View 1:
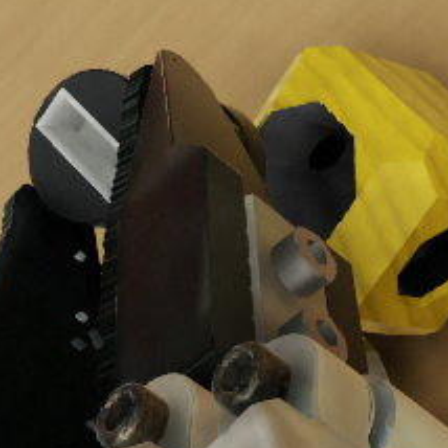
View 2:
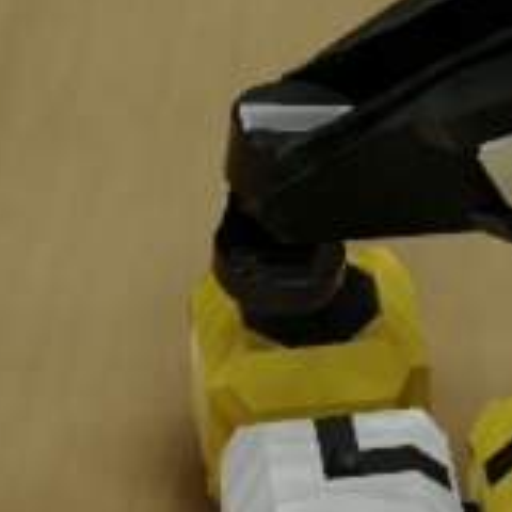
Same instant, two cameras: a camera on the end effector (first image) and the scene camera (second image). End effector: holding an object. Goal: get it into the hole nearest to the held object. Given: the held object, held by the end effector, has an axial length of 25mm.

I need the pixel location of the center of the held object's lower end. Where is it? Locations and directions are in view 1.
(213, 173)
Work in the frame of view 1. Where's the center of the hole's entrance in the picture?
(294, 177)
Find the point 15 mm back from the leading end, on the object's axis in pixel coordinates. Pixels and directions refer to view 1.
(142, 157)
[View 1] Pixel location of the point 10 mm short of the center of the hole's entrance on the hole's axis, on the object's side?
(240, 164)
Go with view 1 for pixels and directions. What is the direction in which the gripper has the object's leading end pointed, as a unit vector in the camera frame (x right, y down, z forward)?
[0.57, 0.15, 0.81]
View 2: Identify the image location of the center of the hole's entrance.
(307, 299)
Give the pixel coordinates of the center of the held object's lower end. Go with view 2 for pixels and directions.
(274, 281)
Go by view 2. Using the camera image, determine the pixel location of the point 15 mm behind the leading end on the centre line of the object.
(288, 184)
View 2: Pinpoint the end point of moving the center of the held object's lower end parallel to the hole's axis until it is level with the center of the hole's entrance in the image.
(275, 325)
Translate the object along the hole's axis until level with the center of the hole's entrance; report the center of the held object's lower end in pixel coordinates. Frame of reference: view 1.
(254, 181)
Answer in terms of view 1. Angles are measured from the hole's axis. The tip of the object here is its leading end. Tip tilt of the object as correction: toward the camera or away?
As correction, the tip should be tilted 10° toward the camera.
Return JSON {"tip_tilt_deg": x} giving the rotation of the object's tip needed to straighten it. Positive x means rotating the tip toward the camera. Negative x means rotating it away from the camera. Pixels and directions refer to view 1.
{"tip_tilt_deg": 10}
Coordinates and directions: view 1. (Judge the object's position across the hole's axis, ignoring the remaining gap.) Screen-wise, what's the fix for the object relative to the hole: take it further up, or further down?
Take it further up on the screen.
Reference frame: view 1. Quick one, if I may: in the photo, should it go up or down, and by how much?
Up, 1.6 mm
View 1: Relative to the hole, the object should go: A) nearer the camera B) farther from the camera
A
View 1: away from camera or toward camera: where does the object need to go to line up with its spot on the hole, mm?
toward camera, 6.2 mm
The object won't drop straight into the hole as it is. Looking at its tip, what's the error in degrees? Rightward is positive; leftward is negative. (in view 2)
-8°
